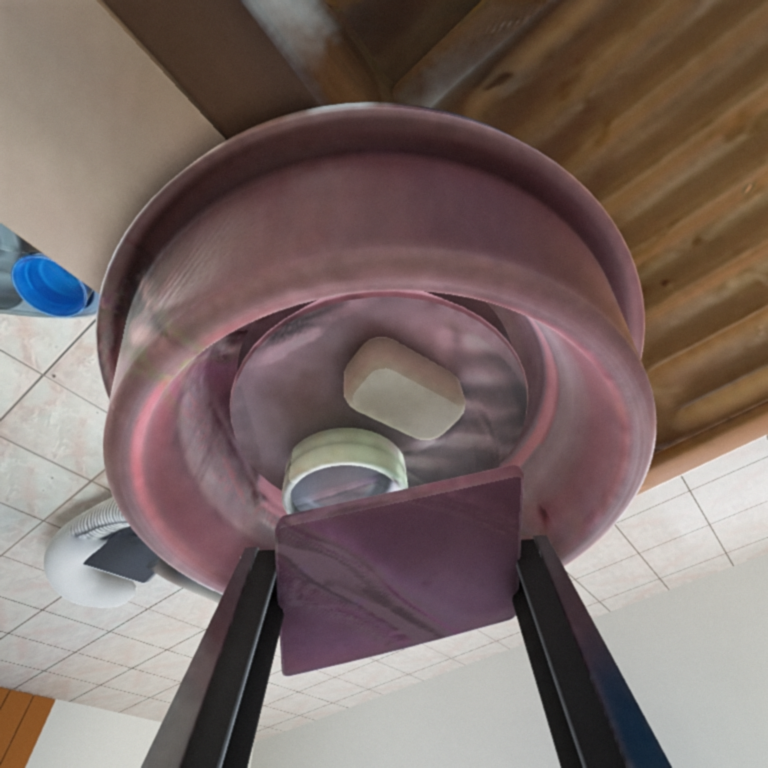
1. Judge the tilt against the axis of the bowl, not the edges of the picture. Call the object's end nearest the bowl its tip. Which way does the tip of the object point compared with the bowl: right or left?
Right
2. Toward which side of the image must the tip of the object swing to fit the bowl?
Left
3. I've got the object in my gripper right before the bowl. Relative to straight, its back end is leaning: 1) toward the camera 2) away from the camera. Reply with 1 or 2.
1
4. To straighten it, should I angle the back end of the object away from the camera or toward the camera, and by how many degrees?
Away from the camera, 11 degrees
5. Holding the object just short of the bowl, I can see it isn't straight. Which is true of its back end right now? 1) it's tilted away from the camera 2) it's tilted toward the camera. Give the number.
2
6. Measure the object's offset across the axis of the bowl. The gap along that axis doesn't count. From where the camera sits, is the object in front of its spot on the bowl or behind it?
behind
